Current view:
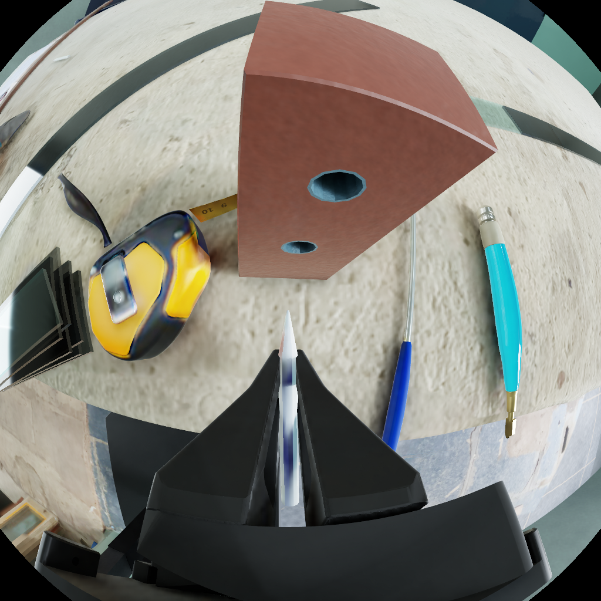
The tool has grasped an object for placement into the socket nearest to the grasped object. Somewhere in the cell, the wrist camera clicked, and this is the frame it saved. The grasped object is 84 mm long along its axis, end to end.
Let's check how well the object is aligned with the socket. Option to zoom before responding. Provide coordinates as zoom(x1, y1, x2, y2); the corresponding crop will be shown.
zoom(180, 180, 370, 370)
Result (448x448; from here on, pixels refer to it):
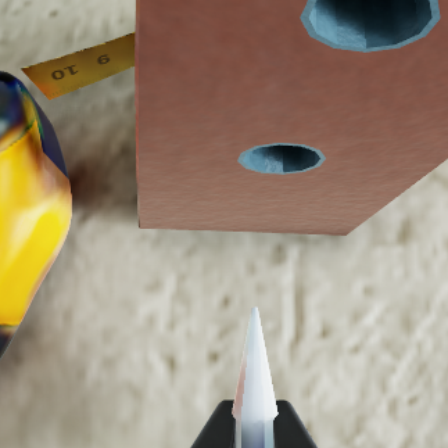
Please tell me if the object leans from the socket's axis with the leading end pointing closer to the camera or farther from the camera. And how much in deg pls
0°
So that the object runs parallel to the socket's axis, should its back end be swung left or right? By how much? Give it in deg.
Right, 1°
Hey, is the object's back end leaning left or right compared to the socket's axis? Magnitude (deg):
Left, 1°
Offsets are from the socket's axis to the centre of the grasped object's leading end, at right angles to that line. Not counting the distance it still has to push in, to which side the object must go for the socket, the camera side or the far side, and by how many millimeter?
To the camera side, 7 mm.
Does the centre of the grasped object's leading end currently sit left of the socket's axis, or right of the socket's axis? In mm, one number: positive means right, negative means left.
-5
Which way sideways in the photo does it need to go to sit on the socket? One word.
right
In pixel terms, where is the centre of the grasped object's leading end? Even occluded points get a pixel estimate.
[254, 307]
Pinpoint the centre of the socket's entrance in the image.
[281, 159]
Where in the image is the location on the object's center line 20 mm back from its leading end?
[254, 427]
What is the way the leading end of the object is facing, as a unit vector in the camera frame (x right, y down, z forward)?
[-0.01, -0.99, 0.16]
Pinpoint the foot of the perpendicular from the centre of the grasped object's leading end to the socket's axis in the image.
[284, 301]
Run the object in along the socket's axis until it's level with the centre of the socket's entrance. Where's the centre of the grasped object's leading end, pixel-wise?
[253, 174]
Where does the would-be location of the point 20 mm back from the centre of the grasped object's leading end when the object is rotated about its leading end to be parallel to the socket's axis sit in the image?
[256, 427]
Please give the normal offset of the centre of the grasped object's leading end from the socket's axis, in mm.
9 mm
